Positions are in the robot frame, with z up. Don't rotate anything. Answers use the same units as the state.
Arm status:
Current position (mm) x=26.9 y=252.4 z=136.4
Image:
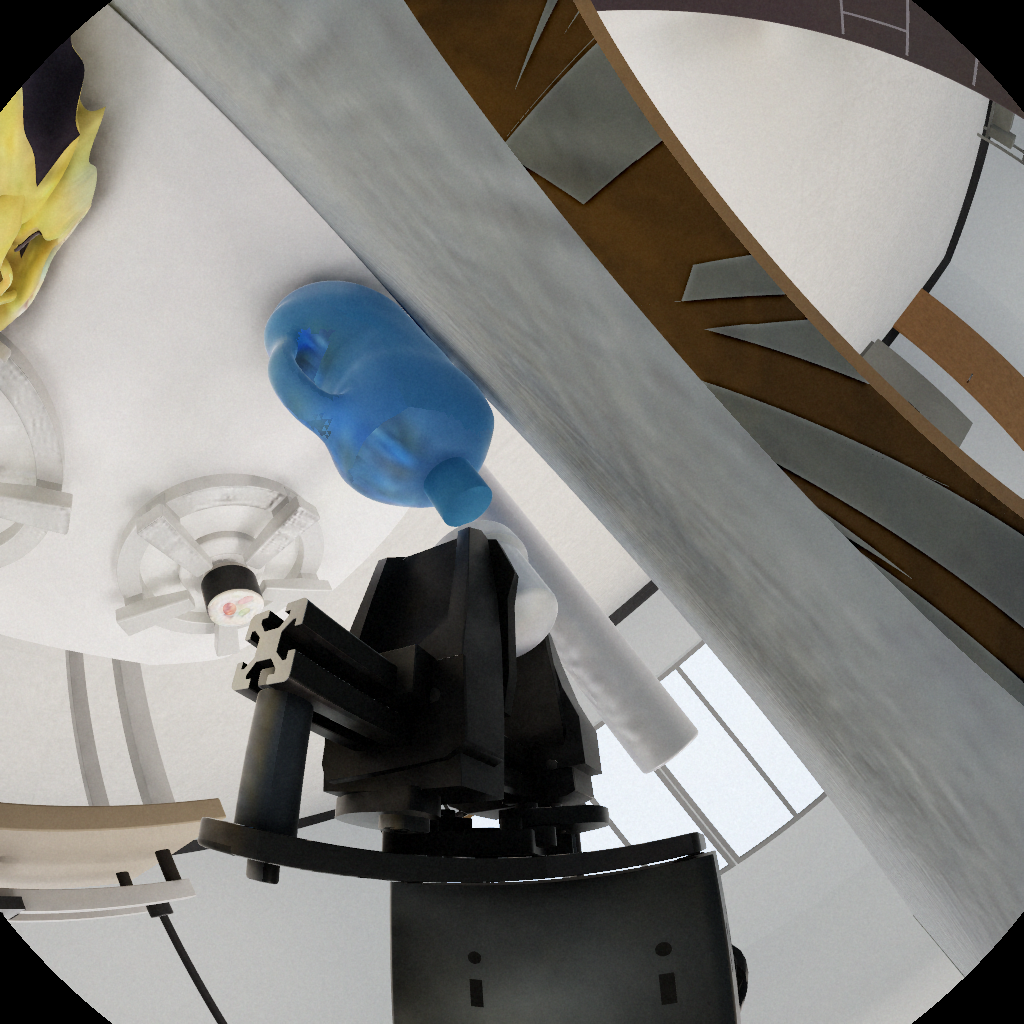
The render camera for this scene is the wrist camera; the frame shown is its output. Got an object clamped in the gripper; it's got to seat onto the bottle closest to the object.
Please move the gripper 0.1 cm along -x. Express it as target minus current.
x=-1.0 y=0.0 z=0.0
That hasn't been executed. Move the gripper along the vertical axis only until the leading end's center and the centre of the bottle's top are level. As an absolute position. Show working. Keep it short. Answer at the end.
Now at x=26.9 y=252.4 z=136.4
Move by x=0.0 y=0.0 z=-17.1
x: 26.9 + 0.0 = 26.9
y: 252.4 + 0.0 = 252.4
z: 136.4 - 17.1 = 119.3
Answer: x=26.9 y=252.4 z=119.3
